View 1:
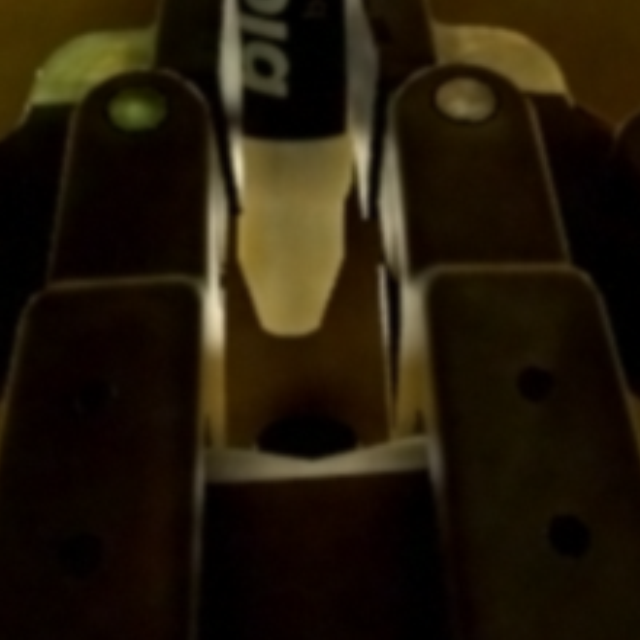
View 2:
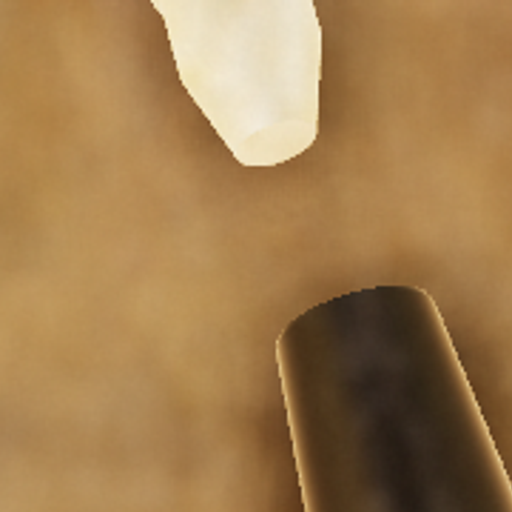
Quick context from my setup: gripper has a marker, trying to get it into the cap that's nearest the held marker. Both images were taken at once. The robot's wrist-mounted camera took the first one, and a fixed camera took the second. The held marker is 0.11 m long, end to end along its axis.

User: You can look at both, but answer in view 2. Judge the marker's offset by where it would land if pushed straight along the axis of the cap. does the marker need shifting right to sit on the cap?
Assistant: yes
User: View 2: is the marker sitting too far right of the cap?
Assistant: no
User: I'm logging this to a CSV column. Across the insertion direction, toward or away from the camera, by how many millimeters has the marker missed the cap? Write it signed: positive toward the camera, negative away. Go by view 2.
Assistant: 2.1
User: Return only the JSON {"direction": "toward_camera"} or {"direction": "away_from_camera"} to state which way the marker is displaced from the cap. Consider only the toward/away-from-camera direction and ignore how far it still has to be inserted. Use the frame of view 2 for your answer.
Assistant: {"direction": "toward_camera"}
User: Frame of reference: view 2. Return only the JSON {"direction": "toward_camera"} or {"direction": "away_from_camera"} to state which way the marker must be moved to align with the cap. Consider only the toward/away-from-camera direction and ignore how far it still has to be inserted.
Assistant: {"direction": "away_from_camera"}
